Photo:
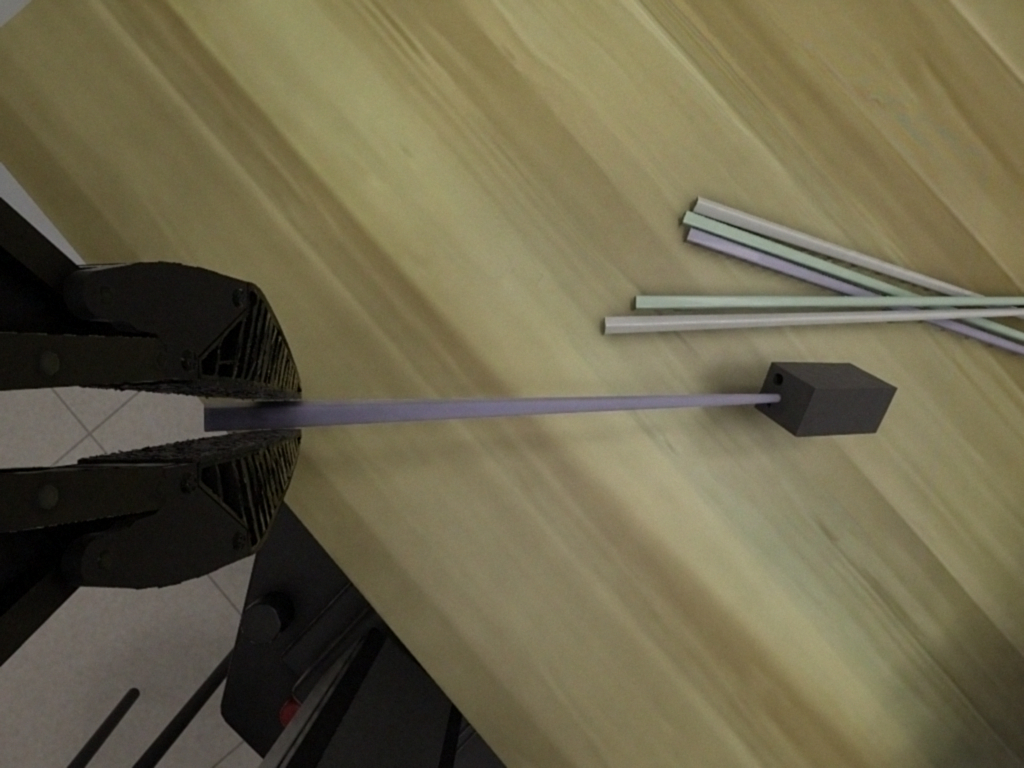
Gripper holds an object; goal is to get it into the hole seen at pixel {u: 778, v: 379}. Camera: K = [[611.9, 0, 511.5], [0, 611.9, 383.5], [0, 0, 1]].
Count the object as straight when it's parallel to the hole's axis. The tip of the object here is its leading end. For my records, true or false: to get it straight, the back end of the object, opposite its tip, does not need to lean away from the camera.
False
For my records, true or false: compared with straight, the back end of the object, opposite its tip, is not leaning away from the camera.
True
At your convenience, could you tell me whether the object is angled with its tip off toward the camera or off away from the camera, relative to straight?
Away
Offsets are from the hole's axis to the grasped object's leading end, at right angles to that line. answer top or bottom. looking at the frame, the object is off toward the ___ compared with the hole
bottom
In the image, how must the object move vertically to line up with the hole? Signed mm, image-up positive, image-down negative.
+8.7 mm
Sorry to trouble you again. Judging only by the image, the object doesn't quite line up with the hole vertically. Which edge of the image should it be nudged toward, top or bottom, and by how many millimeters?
Top, 8.7 mm
